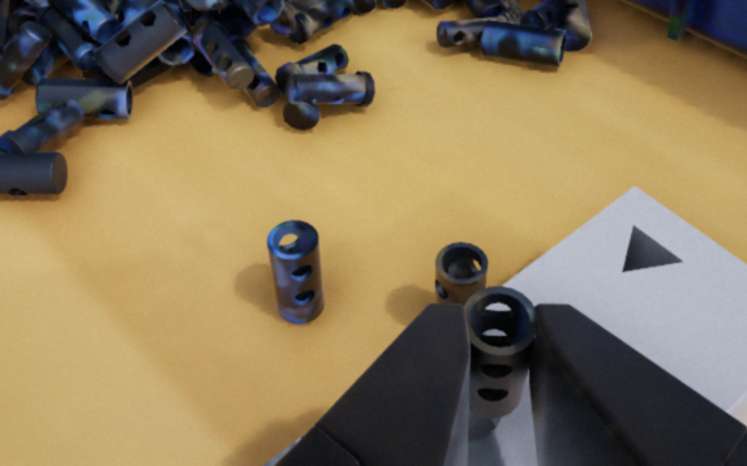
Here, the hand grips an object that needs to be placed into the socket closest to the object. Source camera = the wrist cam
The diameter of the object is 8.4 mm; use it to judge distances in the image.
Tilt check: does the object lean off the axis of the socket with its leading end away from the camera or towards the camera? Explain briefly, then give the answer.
If it were straight, the object would be seen about 31° from end-on
It's seen about 24° from end-on
Its top leans 31 - 24 = 7° towards the camera, so its leading end points away from the camera
=> away
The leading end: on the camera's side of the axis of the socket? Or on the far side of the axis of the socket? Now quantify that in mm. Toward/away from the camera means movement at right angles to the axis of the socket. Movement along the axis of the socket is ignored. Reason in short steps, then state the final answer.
Leading end at (489, 387), socket at (461, 401)
Gap along the axis ≈ 7.4 mm
Pushed straight in, it lands at (486, 417)
Its miss has a component of 13.4 px towards the camera
Scale that way ≈ 6.84 px/mm
Offset = 13.4 / 6.84 = 2.0 mm
=> camera's side, 2.0 mm
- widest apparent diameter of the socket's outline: 85 px
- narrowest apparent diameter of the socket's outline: 76 px
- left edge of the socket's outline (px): (418, 398)
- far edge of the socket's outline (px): (464, 364)
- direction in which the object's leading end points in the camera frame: [-0.01, 0.61, 0.80]
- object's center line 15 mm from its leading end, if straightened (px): (495, 317)
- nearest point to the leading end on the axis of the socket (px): (463, 371)
